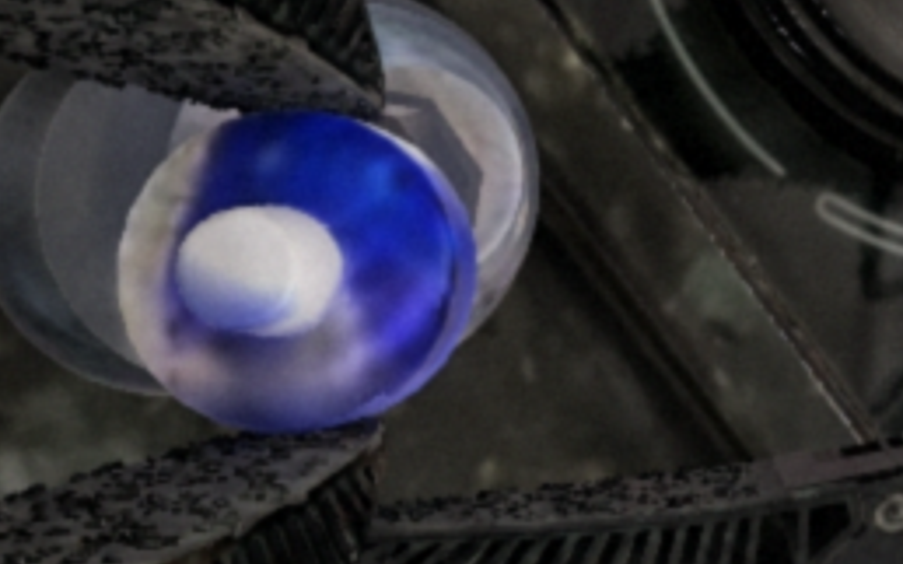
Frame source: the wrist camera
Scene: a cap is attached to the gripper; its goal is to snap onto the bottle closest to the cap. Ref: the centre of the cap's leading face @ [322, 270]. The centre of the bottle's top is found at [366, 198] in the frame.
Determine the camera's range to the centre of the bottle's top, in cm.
22.7 cm

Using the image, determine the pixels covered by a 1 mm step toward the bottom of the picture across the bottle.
9.7

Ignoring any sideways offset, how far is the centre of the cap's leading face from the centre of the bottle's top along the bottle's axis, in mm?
Can't tell exactly when looking along the axis: probably 0 to 24 mm. A look from the side would settle it.

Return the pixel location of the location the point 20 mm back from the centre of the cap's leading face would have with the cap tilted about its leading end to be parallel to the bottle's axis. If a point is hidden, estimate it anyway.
[371, 272]

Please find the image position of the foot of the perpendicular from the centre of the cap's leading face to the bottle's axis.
[385, 196]

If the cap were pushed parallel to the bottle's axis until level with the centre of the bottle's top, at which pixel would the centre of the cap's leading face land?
[304, 270]

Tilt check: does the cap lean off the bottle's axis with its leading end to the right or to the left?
Right

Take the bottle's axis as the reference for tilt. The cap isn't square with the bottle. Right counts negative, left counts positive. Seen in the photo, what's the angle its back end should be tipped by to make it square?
-25°

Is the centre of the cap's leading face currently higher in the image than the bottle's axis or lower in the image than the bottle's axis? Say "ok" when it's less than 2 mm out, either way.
Lower

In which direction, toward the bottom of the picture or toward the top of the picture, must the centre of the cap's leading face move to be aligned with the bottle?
Up

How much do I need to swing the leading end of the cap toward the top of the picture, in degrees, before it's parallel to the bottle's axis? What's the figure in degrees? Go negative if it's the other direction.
+1

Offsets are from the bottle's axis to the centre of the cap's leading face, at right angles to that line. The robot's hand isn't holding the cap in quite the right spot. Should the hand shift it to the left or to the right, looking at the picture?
It should shift it to the right.

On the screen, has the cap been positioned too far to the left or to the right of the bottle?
It has been positioned too far to the left.
